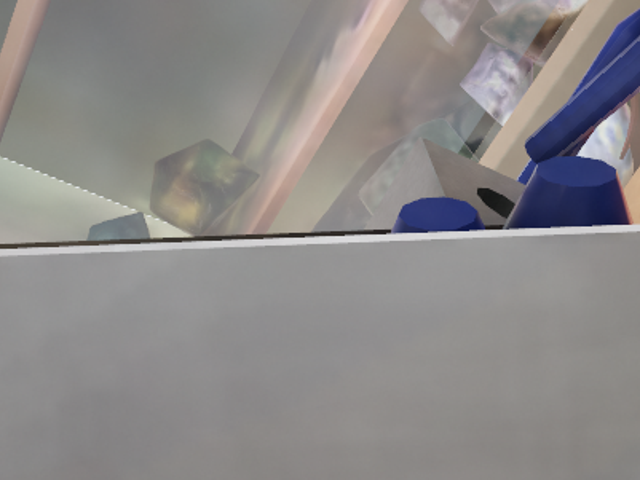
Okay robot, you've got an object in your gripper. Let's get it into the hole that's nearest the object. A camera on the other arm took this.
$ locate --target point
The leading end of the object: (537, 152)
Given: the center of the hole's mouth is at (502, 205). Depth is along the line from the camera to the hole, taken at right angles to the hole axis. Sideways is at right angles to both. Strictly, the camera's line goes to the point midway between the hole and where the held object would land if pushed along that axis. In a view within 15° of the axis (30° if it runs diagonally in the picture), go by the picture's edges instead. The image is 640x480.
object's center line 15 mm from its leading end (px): (584, 111)
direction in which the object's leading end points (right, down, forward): [-0.52, 0.46, 0.72]
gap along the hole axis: 13.3 mm
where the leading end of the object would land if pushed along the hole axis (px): (505, 200)
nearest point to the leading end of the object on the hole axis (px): (534, 156)
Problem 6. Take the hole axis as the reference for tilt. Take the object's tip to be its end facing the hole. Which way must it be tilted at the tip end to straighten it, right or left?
right
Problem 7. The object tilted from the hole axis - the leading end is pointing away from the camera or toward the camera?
away
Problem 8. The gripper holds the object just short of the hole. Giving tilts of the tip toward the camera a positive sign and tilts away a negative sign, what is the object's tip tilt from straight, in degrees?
-18°
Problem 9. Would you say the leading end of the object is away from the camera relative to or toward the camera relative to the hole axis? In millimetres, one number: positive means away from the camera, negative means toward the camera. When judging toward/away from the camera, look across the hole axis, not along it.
+4.5
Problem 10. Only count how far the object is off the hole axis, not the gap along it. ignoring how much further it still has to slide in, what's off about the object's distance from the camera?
it's too far
